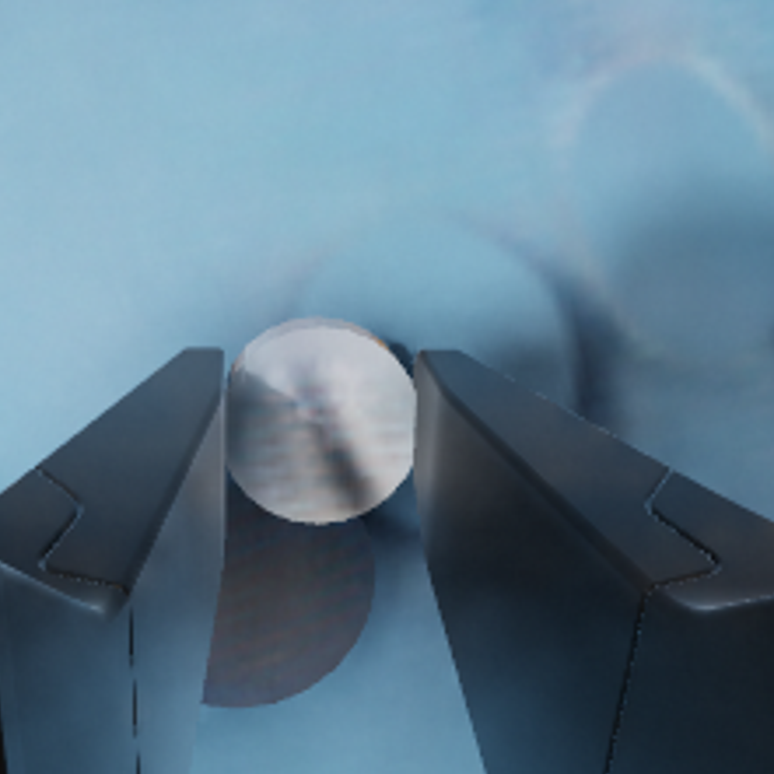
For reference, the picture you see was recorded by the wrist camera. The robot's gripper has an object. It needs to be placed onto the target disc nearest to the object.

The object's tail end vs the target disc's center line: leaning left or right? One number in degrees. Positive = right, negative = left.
-1
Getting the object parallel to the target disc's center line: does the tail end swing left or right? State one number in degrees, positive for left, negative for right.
-1
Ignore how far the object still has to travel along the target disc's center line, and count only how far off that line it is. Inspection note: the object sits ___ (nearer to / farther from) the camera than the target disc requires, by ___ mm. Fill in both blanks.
Nearer to, 17.1 mm
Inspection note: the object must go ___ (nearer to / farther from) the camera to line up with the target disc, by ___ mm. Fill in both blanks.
Farther from, 17.1 mm
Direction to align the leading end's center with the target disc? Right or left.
left
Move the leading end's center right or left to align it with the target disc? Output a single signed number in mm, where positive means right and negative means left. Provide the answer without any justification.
-11.2
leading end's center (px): (315, 412)
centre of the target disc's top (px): (238, 579)
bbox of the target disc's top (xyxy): [99, 445, 374, 707]
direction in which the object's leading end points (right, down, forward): [-0.02, -0.23, 0.97]
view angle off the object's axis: 15 degrees
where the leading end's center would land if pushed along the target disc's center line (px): (313, 408)
